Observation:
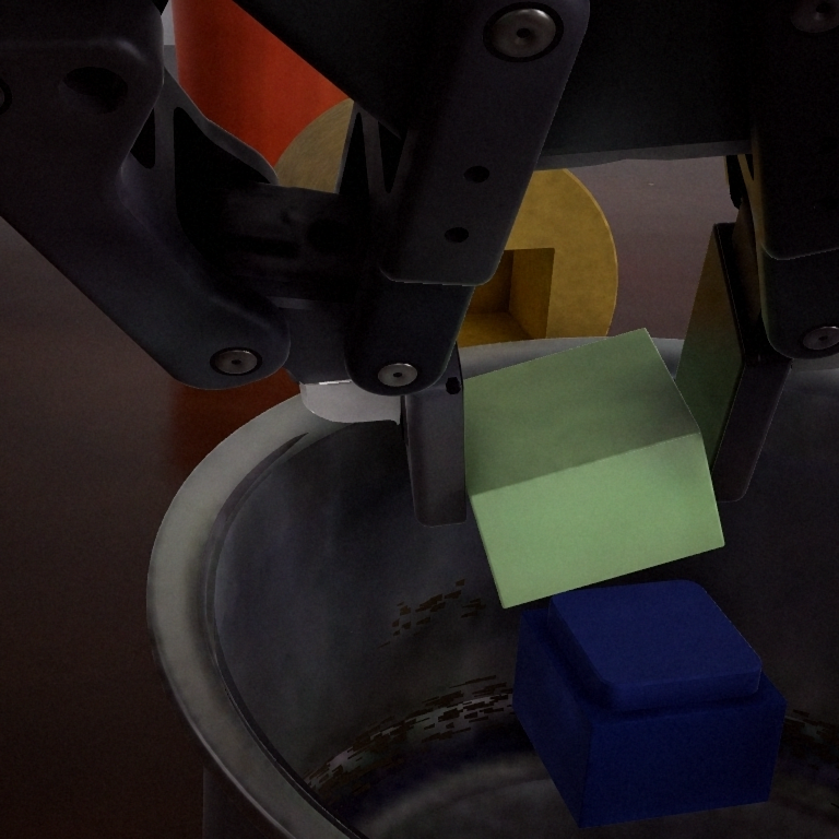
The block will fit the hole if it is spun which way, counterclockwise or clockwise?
clockwise
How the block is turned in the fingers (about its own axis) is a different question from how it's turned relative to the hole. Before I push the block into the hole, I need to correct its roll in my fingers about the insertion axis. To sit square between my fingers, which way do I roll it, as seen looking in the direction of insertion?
Clockwise
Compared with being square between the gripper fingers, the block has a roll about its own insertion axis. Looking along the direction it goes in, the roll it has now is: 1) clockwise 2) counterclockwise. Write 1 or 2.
2
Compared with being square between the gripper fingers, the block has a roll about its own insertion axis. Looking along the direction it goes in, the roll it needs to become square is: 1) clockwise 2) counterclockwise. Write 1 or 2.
1
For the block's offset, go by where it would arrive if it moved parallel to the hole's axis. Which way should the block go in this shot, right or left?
It should go right.
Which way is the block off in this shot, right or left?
It's off to the left.
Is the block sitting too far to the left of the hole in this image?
Yes
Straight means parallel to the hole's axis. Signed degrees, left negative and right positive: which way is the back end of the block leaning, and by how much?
-11°
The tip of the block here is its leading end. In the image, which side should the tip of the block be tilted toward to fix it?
Left
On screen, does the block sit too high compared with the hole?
Yes
